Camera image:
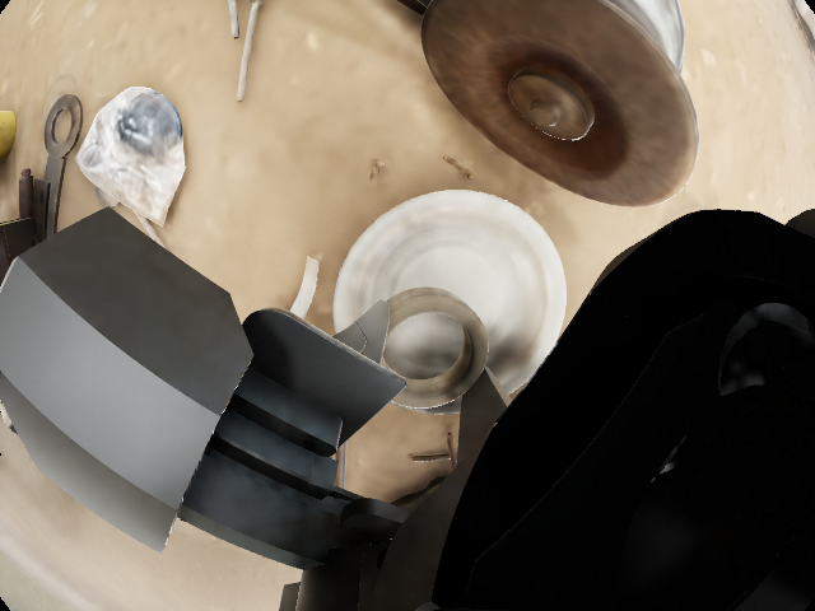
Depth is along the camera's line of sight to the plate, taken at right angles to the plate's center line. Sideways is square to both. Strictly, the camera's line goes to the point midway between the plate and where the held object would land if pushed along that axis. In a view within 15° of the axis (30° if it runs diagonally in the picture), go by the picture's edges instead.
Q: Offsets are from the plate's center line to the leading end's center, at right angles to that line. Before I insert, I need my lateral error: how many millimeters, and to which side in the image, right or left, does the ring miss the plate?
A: 17.7 mm, left
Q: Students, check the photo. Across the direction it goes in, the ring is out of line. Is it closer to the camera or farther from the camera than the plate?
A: Farther
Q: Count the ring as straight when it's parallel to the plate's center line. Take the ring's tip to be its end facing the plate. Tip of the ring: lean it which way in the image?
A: Right
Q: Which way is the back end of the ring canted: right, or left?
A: It's canted right.
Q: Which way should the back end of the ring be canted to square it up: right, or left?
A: It should be canted left.
